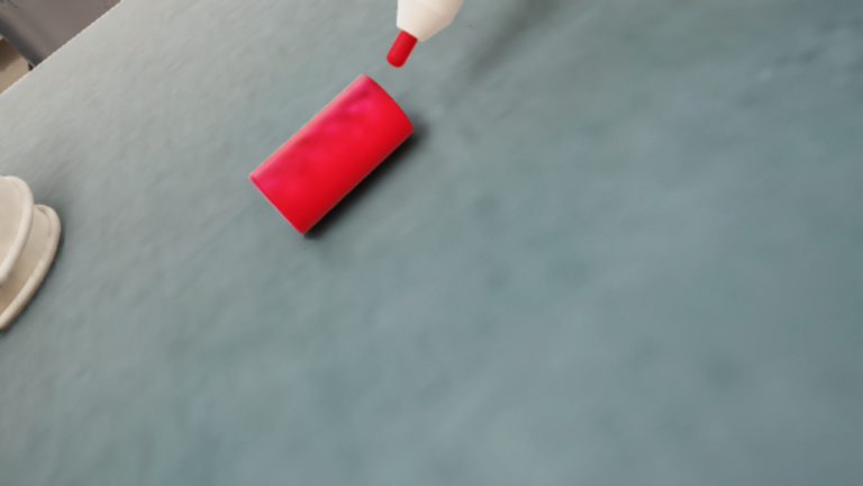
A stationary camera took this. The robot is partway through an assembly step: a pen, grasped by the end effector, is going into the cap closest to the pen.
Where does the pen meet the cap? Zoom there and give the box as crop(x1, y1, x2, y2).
crop(310, 20, 470, 180)
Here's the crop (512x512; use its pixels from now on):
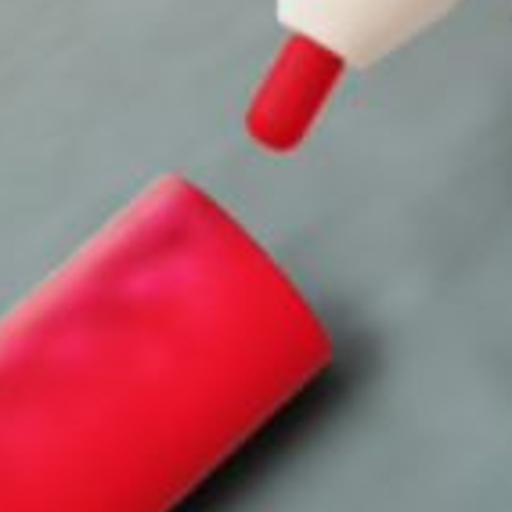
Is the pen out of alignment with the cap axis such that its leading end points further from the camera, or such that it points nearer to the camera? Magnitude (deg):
11° further
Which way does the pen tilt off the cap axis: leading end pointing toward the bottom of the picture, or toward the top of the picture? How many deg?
18° down
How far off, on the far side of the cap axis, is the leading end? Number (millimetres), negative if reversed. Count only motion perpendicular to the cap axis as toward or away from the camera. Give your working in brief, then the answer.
Leading end at (262, 144), cap at (249, 265)
Gap along the axis ≈ 5.0 mm
Pushed straight in, it lands at (204, 198)
Its miss has a component of 10.6 px nearer to the camera
Scale that way ≈ 2.61 px/mm
Offset = 10.6 / 2.61 = 4.1 mm
Answer: -4.1
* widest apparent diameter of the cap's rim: 217 px
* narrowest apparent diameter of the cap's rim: 35 px
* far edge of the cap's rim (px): (236, 275)
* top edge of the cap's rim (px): (176, 183)
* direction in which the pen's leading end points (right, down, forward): [-0.50, 0.86, 0.12]
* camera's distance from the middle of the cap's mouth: 21.2 cm
